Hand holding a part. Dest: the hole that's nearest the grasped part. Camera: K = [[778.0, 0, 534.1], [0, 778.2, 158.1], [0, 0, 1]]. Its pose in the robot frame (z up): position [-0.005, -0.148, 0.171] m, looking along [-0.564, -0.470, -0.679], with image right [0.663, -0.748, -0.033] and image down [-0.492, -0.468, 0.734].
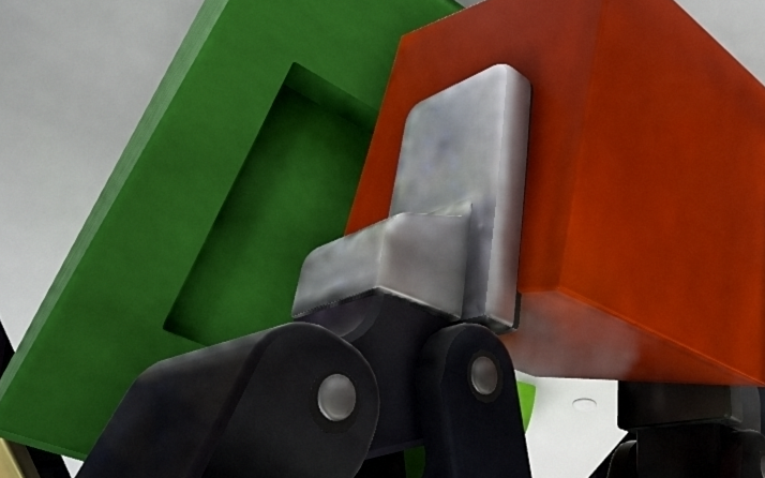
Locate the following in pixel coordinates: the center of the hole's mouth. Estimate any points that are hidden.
(362, 246)
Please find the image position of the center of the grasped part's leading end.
(469, 212)
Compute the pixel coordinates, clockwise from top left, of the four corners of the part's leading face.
(400, 34), (573, 147), (535, 377), (322, 304)
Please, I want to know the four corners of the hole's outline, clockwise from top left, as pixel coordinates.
(293, 60), (505, 186), (431, 432), (160, 329)
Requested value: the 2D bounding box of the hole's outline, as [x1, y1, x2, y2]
[160, 60, 505, 432]
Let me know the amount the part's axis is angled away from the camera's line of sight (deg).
42
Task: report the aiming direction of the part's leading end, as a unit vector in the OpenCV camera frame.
[-0.72, 0.17, 0.67]
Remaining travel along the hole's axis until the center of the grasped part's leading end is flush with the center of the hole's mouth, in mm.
12.5 mm
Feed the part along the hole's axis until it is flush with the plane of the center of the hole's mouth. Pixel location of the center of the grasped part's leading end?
(436, 223)
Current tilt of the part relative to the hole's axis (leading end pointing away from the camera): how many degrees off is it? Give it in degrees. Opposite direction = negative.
-6
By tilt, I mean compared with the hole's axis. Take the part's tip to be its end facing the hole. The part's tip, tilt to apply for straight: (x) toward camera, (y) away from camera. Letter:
y
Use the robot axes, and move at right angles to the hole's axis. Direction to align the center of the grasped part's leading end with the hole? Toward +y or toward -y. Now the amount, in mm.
13.2 mm +y
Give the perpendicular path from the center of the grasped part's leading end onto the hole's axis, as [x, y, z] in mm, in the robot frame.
[-3.5, 13.2, 10.7]
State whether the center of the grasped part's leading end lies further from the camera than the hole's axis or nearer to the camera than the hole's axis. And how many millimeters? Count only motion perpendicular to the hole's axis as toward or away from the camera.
17.3 mm further
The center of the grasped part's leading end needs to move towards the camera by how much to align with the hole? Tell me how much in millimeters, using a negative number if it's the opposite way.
17.3
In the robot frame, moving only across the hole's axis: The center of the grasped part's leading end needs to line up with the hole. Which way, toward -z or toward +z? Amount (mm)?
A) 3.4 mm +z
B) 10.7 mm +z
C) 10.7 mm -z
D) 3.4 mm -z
B
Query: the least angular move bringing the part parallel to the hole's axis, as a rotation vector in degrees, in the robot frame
[-3, 0, 8]
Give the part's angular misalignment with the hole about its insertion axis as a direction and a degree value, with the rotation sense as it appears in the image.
anticlockwise 6 deg
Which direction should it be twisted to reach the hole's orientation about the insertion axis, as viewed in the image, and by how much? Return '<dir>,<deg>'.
clockwise,6
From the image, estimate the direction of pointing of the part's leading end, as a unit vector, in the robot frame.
[-0.94, 0.15, -0.31]
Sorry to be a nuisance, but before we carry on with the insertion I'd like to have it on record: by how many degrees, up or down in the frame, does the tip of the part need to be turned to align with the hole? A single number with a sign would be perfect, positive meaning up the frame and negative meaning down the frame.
-6°
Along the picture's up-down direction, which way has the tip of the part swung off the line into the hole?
Upward
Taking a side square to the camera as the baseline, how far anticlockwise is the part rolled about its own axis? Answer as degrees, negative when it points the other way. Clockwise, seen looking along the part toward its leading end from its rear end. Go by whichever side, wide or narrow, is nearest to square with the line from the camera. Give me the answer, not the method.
-29
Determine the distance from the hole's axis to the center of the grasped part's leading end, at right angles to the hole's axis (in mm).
17.3
